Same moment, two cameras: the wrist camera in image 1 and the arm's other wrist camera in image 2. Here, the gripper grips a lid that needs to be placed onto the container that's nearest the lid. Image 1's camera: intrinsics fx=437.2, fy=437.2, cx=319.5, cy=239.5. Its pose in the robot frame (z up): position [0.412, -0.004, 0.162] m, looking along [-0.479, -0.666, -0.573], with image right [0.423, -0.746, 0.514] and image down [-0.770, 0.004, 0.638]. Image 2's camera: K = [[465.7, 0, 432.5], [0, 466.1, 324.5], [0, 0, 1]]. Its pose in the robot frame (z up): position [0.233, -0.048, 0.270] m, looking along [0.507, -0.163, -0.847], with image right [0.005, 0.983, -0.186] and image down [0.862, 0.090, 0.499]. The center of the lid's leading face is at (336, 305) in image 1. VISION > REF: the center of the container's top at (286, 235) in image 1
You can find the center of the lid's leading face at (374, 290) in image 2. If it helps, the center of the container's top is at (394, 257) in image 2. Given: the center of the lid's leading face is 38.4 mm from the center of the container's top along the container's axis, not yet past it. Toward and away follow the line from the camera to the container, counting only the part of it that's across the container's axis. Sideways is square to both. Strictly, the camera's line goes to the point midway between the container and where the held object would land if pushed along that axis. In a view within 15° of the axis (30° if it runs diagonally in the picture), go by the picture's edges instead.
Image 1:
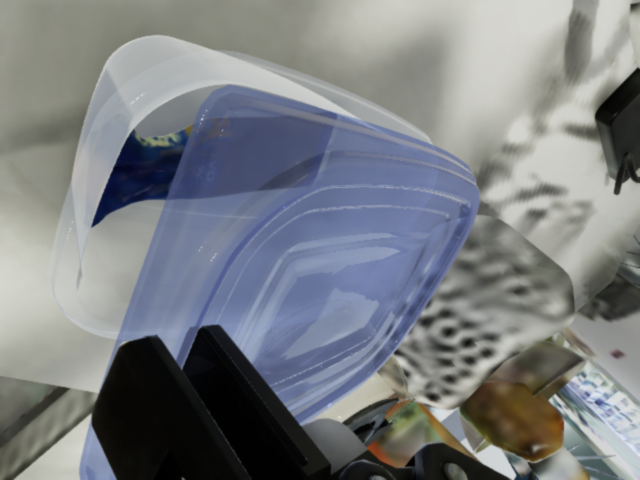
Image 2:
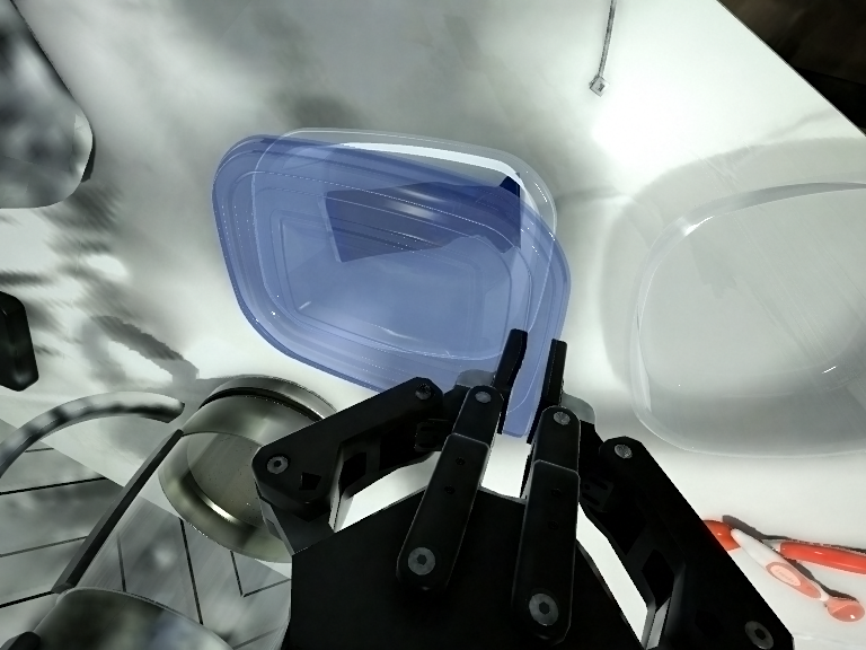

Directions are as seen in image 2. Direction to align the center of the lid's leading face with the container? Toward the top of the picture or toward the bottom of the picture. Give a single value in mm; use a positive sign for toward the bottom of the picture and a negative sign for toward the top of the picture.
-0.1
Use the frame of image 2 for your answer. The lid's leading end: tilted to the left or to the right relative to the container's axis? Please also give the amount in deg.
right, 12°
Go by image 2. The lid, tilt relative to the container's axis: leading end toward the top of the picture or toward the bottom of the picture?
up
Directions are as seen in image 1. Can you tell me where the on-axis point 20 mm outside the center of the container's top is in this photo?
(311, 270)
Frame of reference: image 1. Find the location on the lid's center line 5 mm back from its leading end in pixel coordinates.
(346, 314)
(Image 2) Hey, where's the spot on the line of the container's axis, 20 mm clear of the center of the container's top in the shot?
(383, 273)
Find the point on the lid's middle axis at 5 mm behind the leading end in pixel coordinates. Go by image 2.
(369, 296)
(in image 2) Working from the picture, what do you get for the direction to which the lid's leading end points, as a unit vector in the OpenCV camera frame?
[0.38, -0.57, 0.73]
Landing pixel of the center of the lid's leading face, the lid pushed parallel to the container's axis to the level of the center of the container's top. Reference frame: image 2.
(396, 257)
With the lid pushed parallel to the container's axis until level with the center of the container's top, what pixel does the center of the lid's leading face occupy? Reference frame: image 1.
(284, 235)
